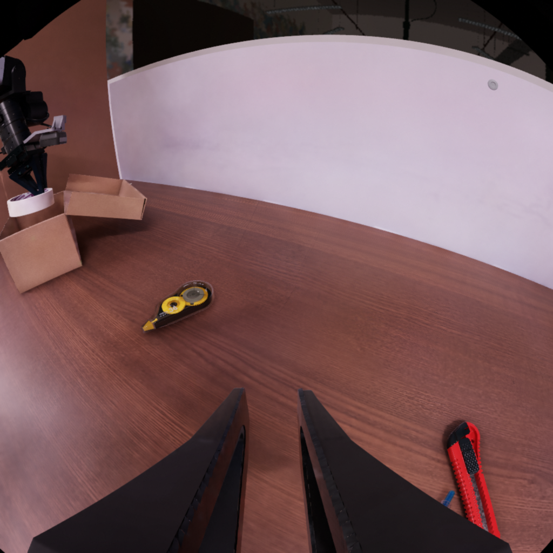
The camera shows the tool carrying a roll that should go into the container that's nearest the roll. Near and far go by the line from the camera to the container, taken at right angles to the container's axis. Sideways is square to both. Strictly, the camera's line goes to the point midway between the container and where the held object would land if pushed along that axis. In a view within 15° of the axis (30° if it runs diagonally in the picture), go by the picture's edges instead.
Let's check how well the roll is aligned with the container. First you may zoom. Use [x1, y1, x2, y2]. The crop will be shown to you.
[0, 170, 110, 280]
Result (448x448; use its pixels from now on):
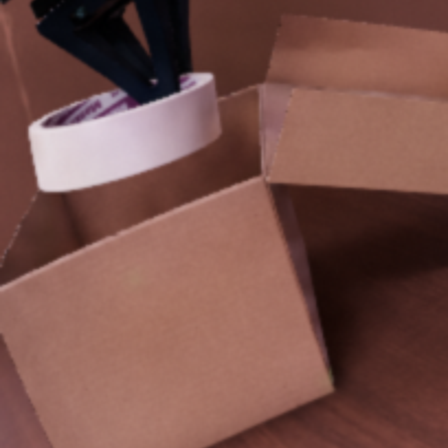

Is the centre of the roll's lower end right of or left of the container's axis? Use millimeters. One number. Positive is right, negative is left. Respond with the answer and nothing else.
-2.3

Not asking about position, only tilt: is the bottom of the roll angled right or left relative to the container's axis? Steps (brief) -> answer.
Bottom at [129, 157]
20 mm back along its center line: [122, 112]
If it were straight, that would be at [116, 114]
The difference has a component of 5.6 px right
At about 2.18 px/mm, that's 5.6 / 2.18 = 2.6 mm
Its back end leans asin(2.6 / 20) = 7° that way, so its bottom points left
Final answer: Left
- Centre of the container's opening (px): [138, 170]
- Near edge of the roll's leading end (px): [135, 174]
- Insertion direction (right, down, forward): [-0.02, 0.81, 0.58]
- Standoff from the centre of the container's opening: 13.2 mm
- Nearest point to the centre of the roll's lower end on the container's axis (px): [130, 144]
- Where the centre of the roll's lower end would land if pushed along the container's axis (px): [137, 184]
